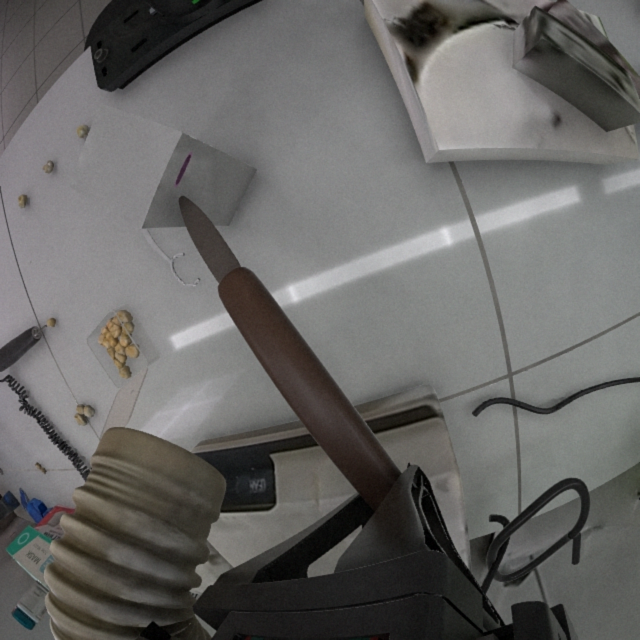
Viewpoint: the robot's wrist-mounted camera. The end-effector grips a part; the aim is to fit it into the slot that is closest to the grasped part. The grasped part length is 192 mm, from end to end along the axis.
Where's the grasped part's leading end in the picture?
(180, 197)

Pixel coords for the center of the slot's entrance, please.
(183, 169)

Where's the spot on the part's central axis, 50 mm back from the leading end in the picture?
(241, 292)

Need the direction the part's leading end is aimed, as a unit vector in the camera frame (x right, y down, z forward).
[-0.58, -0.81, 0.04]

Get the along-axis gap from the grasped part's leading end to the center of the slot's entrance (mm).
2.6 mm

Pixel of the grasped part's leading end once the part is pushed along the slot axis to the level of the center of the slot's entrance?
(176, 195)

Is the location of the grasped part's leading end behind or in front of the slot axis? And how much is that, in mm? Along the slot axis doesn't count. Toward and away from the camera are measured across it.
Behind, 4.5 mm

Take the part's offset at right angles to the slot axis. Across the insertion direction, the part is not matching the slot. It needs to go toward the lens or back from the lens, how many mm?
Toward the lens, 4.5 mm.

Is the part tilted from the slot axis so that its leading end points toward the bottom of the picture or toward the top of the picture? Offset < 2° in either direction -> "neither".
Up

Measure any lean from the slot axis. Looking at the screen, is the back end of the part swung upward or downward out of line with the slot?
downward

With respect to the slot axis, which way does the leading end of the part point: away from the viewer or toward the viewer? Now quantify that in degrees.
Away, 8°

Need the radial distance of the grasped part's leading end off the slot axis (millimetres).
11.6 mm
